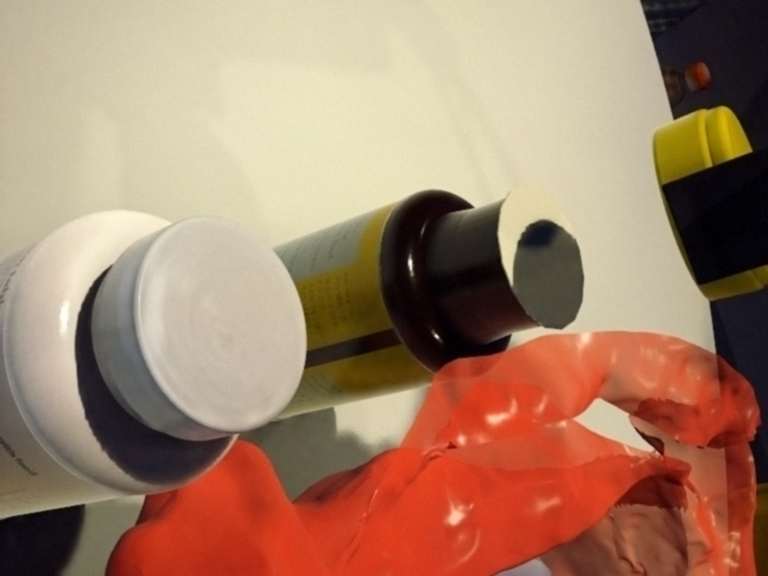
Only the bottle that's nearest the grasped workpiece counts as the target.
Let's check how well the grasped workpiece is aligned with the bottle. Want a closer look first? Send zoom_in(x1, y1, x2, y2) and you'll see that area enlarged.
zoom_in(348, 30, 768, 450)
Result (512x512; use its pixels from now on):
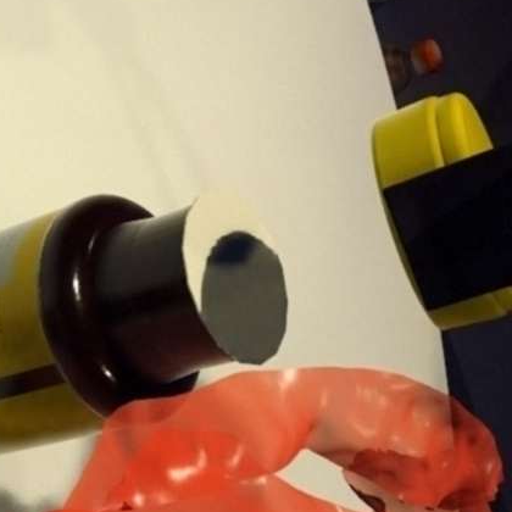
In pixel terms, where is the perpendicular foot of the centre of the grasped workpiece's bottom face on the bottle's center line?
(411, 225)
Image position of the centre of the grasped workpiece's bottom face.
(411, 223)
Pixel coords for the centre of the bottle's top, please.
(238, 275)
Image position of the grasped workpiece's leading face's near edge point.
(389, 229)
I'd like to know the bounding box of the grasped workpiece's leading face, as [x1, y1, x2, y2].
[370, 118, 449, 329]
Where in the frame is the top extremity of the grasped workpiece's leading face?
(377, 118)
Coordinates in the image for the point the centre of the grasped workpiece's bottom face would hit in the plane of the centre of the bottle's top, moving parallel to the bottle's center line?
(238, 274)
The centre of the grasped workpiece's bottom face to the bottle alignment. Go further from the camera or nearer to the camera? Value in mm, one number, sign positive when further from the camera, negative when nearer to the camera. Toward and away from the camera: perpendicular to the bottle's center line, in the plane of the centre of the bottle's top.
-0.3
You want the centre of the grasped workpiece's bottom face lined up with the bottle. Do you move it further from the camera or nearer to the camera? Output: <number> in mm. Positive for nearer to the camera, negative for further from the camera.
0.3
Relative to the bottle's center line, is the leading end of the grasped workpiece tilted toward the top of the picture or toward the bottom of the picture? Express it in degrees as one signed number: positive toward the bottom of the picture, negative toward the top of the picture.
1
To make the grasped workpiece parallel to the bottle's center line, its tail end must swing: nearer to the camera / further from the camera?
Nearer
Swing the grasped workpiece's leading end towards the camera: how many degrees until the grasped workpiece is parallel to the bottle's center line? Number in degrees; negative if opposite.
-12
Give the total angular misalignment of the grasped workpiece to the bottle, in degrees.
12
